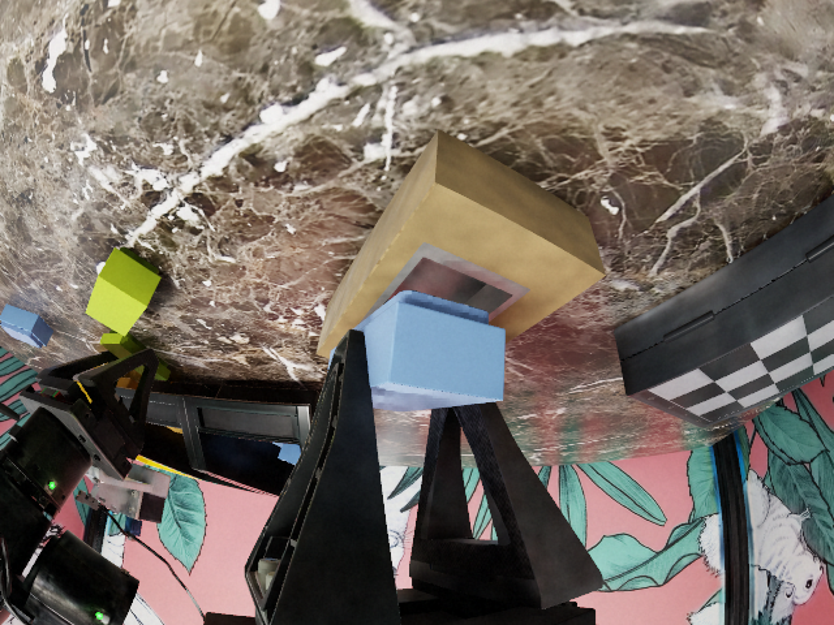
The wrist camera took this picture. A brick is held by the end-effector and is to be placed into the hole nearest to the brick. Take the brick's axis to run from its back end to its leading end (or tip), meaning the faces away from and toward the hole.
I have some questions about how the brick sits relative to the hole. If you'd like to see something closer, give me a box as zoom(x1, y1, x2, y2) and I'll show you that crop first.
zoom(270, 60, 660, 450)
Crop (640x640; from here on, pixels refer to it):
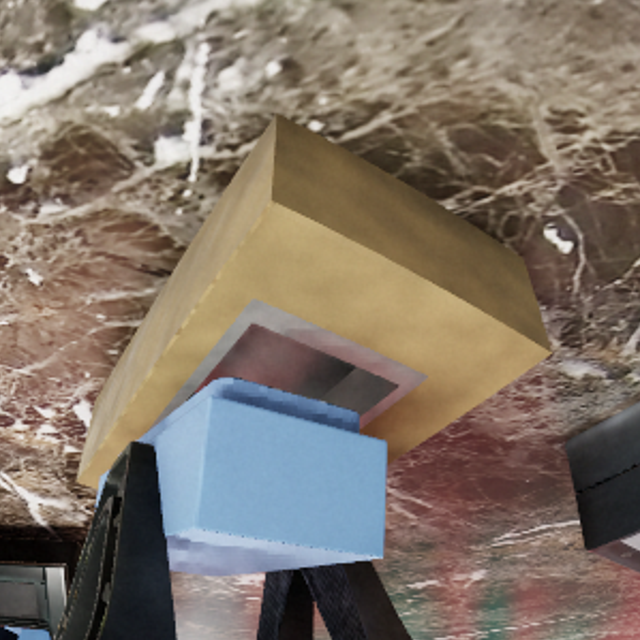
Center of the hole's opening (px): [249, 432]
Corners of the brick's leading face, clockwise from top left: [115, 455], [221, 371], [368, 413], [220, 478]
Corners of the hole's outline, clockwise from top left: [252, 322], [400, 385], [247, 502], [131, 467]
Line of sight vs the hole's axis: 58°
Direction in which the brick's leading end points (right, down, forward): [0.09, -0.94, 0.34]
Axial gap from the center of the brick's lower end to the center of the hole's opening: 13.2 mm
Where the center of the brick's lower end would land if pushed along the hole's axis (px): [226, 383]
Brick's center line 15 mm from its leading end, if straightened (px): [213, 508]

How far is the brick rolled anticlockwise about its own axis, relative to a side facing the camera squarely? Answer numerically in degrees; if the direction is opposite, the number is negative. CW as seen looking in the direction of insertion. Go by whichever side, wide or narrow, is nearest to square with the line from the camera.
-23

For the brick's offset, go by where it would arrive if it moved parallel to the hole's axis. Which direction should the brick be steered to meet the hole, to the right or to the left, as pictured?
It should be steered to the right.

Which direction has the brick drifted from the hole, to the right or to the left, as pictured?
It has drifted to the left.

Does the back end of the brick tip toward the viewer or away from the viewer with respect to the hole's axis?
Away

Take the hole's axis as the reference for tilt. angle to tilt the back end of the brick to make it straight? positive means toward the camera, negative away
+14°

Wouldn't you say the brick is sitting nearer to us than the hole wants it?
Yes

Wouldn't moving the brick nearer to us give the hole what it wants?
No
